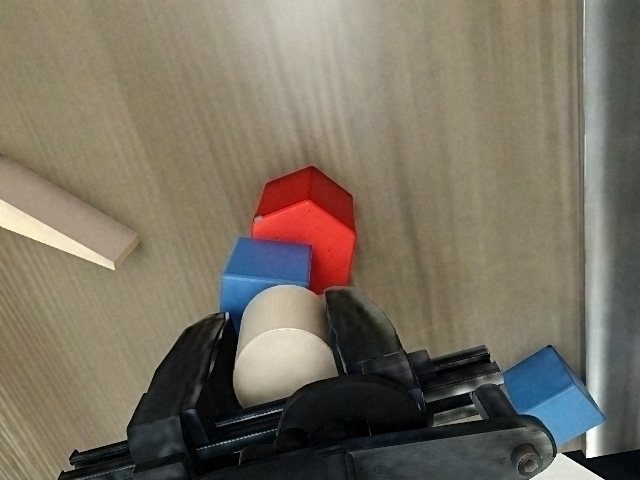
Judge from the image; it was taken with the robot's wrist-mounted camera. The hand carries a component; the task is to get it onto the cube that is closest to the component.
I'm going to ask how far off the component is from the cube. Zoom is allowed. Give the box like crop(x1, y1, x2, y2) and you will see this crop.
crop(150, 210, 420, 480)
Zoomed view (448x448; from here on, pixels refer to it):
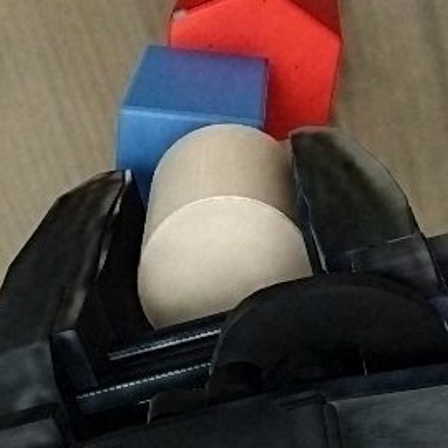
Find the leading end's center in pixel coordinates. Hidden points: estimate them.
(225, 194)
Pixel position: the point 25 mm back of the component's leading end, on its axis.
(224, 267)
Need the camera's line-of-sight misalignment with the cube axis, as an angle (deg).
35.7°
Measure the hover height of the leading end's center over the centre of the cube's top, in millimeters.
3.3 mm
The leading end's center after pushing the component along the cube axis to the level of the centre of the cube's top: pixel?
(227, 184)
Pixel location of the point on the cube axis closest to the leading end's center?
(182, 191)
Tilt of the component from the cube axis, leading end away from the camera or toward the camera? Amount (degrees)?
away, 8.2°
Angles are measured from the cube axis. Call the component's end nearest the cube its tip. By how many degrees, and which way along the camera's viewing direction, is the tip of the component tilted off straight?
8.2° away from the camera
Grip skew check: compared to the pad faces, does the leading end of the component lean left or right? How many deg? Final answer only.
right, 0.4°
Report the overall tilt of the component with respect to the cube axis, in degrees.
8.9°
